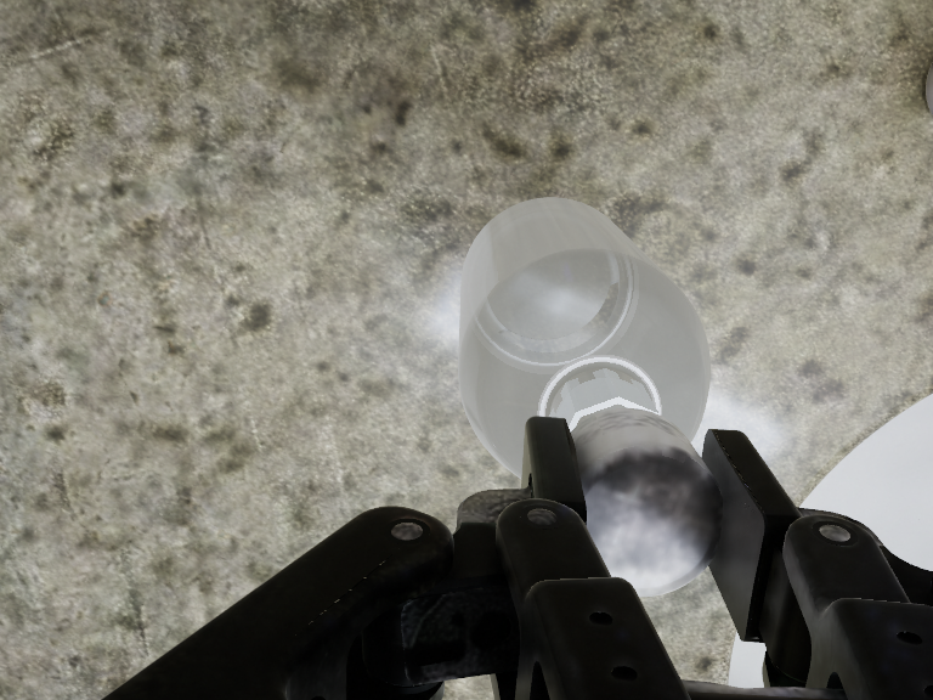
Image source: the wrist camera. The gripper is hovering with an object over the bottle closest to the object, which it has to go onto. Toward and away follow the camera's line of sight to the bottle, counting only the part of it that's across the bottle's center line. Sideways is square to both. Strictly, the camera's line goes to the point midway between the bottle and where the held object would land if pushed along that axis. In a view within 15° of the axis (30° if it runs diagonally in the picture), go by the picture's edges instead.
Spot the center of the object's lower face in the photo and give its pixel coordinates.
(624, 478)

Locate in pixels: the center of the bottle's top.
(614, 451)

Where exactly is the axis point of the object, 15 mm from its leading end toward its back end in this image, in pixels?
(637, 509)

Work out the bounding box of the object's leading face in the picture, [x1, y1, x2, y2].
[551, 408, 698, 546]

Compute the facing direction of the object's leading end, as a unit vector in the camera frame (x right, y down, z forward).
[0.01, -0.22, 0.97]

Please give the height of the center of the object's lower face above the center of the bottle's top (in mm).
7.4

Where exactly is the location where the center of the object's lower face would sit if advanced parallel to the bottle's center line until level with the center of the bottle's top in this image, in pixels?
(618, 463)

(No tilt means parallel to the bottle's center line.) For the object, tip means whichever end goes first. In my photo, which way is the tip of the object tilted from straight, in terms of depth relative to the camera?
Away from the camera

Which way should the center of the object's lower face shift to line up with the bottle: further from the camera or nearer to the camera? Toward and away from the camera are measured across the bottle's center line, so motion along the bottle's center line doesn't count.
nearer

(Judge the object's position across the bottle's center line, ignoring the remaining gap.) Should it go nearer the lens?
Yes
